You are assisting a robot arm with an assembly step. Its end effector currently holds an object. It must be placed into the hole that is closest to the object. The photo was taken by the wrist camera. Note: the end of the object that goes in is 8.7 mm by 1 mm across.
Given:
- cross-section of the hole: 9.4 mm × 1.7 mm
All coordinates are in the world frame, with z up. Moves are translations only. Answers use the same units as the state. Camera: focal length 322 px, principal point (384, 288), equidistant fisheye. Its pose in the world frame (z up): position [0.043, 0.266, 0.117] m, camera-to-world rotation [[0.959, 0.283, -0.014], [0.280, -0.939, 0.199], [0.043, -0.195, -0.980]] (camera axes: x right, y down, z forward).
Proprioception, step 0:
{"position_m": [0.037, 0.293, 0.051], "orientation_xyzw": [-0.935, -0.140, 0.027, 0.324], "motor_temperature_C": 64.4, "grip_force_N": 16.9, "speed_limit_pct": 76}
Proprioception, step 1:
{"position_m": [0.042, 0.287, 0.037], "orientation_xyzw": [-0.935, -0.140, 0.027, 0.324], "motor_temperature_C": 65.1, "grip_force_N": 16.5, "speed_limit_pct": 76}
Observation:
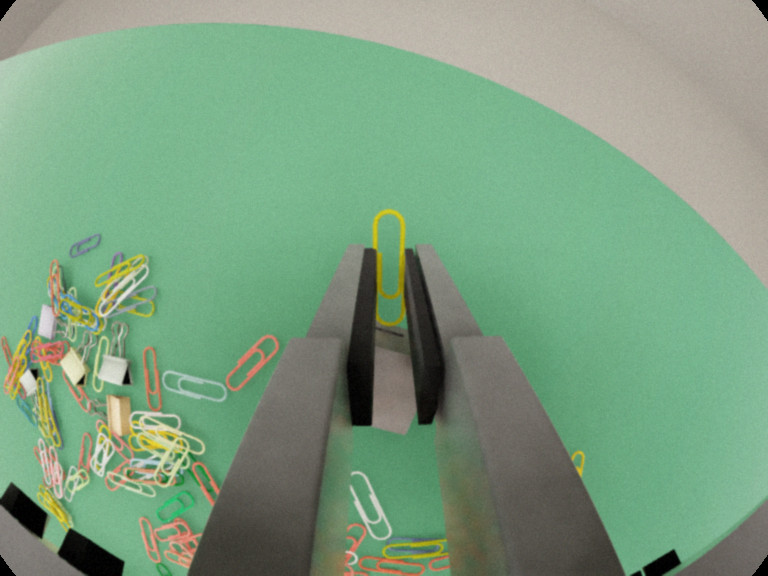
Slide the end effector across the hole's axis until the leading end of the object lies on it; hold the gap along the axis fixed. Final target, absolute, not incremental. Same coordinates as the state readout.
[0.042, 0.287, 0.037]
